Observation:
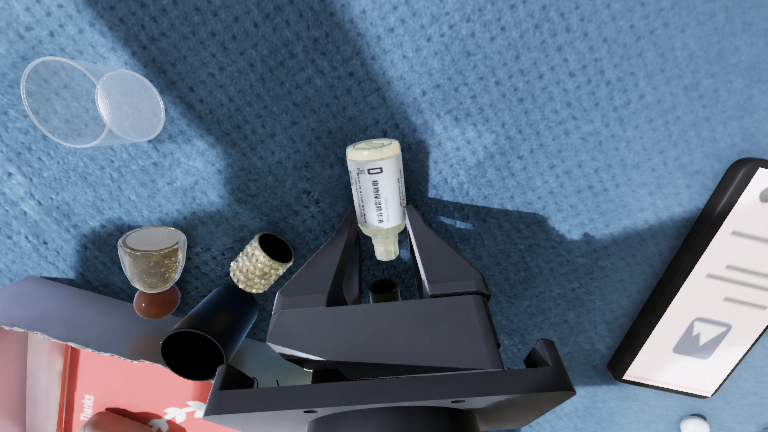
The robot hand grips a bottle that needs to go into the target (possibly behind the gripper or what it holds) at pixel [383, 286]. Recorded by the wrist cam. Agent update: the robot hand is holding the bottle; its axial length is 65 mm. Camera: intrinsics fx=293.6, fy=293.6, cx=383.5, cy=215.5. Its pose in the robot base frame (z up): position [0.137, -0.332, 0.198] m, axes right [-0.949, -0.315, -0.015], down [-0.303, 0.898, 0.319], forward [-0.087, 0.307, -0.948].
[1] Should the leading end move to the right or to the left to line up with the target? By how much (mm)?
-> left, 5 mm

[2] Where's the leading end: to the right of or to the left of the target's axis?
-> right

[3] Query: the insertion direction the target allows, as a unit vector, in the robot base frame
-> [-0.43, 0.90, 0.01]

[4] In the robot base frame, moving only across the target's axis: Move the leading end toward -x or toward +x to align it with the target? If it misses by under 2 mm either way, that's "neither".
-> +x

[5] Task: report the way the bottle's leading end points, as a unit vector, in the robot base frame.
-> [-0.42, 0.90, -0.11]

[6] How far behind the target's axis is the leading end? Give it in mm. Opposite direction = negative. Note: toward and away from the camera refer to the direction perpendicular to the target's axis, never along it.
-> 2

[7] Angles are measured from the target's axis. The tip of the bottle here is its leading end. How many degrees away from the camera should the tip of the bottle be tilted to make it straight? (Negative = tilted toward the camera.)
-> -7.2°

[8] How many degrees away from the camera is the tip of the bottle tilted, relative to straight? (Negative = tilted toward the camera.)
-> 7.2°

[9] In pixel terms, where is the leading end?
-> (387, 254)

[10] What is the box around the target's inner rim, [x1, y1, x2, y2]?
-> [370, 279, 396, 293]

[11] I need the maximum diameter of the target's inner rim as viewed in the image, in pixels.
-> 26 px

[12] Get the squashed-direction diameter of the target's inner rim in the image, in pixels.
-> 14 px

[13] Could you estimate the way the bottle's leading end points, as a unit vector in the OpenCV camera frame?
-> [0.12, 0.90, 0.42]

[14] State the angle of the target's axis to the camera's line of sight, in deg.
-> 58.9°

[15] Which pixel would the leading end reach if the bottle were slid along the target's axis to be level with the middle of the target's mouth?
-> (390, 283)

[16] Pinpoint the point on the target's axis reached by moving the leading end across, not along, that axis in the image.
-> (379, 256)

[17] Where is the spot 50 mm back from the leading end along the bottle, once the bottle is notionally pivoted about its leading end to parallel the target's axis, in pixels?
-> (376, 169)
